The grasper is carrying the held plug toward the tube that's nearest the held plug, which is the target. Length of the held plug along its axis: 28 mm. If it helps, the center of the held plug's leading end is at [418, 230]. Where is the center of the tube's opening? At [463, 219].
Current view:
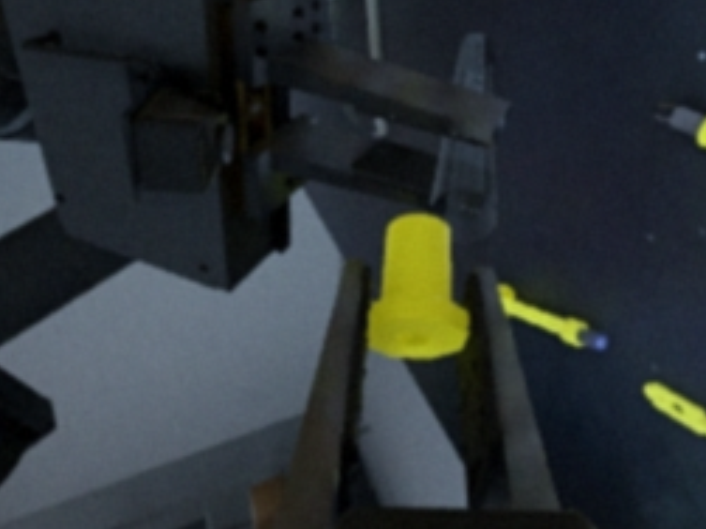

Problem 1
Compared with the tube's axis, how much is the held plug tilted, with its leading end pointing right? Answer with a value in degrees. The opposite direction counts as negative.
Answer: -6

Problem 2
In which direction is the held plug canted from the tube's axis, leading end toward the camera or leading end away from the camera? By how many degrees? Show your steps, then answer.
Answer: If it were straight, the held plug would be seen about 37° from end-on
It's seen about 58° from end-on
Its back end leans 58 - 37 = 21° away from the camera, so its leading end points toward the camera
Final answer: 21° toward

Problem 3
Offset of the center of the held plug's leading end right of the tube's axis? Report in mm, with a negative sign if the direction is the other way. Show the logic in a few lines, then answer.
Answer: Leading end at [418, 230], tube at [463, 219]
Gap along the axis ≈ 6.0 mm
Pushed straight in, it lands at [421, 217]
Its miss has a component of 42.1 px left
Scale that way ≈ 3.76 px/mm
Offset = 42.1 / 3.76 = 11.2 mm
Final answer: -11.2

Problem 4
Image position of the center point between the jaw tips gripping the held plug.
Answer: [415, 304]

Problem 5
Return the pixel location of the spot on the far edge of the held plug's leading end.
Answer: [416, 246]

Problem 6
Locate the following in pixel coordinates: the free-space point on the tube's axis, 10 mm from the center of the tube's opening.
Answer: [461, 243]

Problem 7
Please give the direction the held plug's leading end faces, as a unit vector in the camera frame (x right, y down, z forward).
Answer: [0.00, -0.77, 0.64]

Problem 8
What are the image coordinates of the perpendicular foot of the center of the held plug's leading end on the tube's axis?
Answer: [462, 233]

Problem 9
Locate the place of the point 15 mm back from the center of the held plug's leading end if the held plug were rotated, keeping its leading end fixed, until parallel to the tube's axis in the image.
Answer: [411, 269]

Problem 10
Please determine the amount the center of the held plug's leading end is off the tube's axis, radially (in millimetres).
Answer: 11.2

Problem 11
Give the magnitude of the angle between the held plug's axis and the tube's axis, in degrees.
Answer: 22
